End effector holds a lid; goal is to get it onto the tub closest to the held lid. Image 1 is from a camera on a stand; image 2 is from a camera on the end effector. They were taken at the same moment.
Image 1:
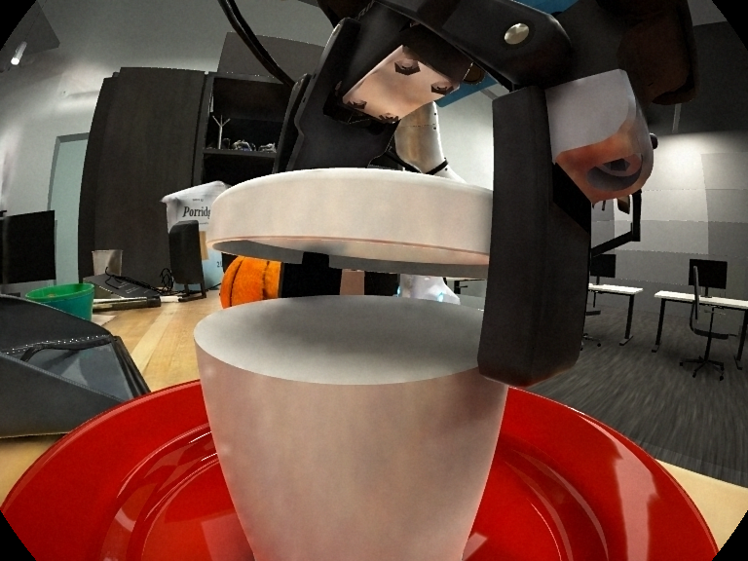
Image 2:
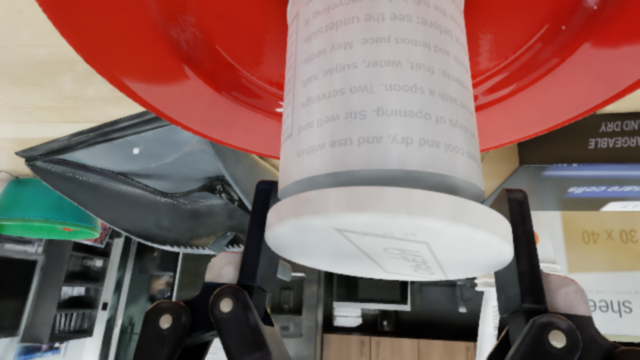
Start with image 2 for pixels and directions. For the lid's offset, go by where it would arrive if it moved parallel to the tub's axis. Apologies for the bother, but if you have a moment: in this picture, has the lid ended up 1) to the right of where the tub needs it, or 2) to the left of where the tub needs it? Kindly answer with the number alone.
1
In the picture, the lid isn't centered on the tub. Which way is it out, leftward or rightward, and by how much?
Rightward, 1.7 mm
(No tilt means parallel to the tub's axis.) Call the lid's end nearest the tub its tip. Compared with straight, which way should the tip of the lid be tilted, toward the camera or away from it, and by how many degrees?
Toward the camera, 7°
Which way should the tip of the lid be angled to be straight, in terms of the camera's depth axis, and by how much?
Toward the camera, 7°
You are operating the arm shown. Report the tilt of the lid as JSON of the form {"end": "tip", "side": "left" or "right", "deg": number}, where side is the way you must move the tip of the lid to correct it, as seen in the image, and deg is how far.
{"end": "tip", "side": "left", "deg": 3}
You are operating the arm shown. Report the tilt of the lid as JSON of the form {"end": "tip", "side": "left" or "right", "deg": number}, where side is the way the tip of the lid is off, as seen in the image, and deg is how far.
{"end": "tip", "side": "right", "deg": 3}
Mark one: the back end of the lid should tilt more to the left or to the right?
right
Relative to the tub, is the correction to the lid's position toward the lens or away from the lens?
Away from the lens
